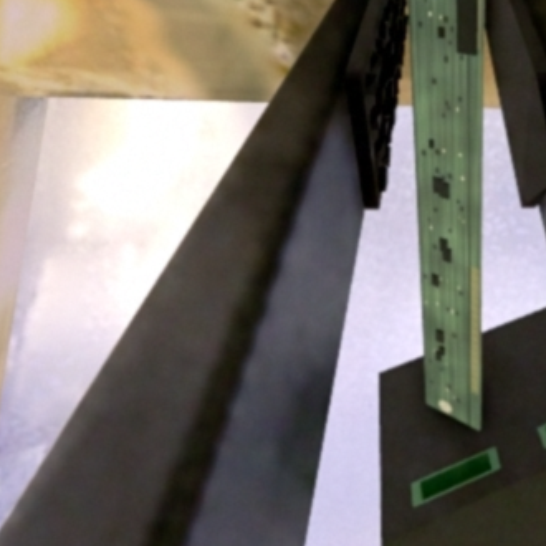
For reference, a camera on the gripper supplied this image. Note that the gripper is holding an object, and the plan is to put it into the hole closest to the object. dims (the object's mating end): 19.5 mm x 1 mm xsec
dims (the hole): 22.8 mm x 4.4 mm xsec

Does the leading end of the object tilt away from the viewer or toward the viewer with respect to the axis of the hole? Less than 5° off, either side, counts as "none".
Away
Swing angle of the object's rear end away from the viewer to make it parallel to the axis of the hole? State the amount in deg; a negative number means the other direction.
15
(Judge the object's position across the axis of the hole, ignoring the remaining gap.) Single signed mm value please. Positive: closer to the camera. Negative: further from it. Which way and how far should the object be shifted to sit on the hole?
12.2
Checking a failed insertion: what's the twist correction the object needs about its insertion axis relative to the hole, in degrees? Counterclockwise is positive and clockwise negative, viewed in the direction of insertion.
32°
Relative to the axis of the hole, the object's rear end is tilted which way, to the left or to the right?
Right
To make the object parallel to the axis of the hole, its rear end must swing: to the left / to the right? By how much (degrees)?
Left, 8°
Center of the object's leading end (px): [452, 414]
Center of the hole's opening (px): [455, 475]
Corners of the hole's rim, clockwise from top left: [419, 482], [487, 451], [492, 469], [421, 501]
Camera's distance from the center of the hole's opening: 19.7 cm
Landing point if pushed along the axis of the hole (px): [455, 425]
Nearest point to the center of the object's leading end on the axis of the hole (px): [452, 464]
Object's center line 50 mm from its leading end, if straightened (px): [418, 278]
